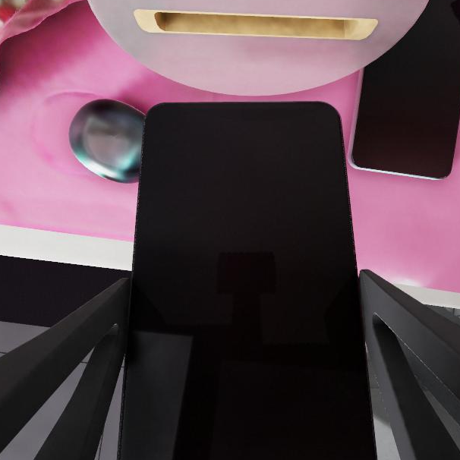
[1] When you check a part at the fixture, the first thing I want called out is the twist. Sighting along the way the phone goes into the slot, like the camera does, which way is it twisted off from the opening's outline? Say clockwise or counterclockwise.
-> counterclockwise
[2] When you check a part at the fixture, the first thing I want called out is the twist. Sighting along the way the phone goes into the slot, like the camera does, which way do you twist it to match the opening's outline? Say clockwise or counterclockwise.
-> clockwise
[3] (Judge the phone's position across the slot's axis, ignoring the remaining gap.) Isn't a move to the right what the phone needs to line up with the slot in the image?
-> Yes
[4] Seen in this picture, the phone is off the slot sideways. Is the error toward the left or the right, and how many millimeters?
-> Toward the left, 6.3 mm
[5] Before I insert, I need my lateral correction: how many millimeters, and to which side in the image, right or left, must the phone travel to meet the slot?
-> 6.3 mm, right
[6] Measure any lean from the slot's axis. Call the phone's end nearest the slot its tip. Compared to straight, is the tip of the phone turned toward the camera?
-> No
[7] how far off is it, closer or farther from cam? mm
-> farther, 7.1 mm
